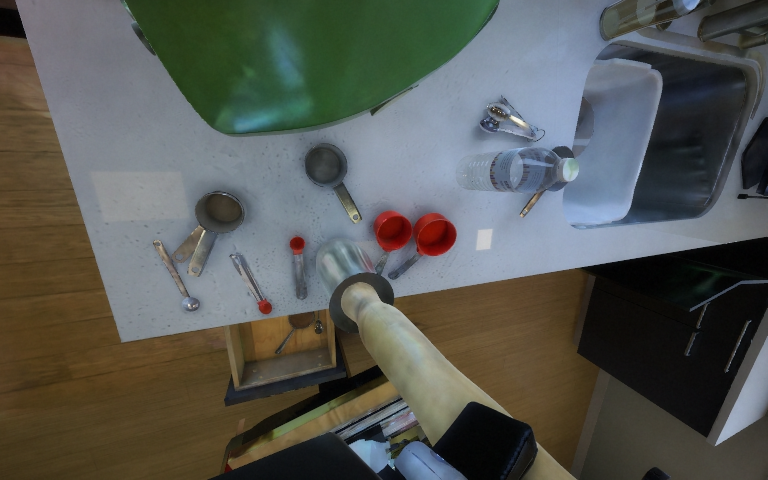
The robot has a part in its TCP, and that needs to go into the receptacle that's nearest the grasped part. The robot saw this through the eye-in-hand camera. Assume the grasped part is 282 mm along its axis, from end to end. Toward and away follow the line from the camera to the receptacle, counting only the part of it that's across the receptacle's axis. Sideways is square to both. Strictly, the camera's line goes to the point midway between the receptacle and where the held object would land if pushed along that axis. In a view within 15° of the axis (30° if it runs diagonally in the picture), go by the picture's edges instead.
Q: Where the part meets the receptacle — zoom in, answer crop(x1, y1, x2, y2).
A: crop(240, 230, 450, 440)
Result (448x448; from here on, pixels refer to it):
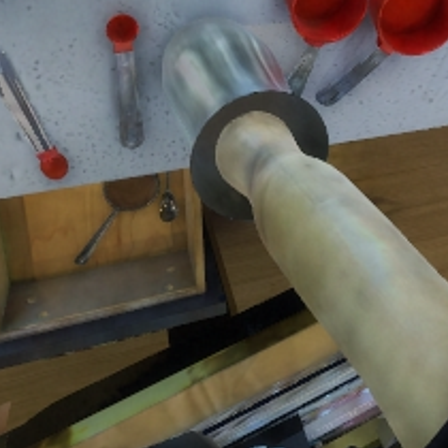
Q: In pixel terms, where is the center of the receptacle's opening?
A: [261, 157]
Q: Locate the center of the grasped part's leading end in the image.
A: [254, 150]
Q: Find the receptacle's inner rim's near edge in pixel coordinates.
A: [232, 101]
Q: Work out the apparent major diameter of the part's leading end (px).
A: 80
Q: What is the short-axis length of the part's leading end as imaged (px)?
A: 74
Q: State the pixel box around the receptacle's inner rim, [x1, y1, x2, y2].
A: [191, 91, 327, 218]
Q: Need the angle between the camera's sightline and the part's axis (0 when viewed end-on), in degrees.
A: 18
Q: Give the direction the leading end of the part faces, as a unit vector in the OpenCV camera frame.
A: [-0.29, -0.02, 0.96]
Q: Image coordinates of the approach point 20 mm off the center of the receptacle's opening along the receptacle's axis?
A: [271, 175]
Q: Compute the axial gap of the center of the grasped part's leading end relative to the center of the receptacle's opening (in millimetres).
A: 9.3
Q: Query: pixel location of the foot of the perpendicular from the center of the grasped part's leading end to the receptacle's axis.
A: [266, 165]
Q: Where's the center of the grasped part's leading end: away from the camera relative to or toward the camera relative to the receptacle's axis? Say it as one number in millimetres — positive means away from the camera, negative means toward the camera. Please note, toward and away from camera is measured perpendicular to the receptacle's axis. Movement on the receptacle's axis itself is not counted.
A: -11.8
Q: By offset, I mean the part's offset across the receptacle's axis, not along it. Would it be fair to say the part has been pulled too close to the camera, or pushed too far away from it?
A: pulled
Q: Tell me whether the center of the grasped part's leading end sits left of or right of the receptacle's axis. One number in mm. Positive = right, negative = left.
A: -1.8
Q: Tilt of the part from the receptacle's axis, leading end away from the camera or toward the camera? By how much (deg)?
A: 14° away
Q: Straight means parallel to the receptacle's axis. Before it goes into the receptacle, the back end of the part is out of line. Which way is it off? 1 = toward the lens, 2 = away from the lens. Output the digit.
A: 1
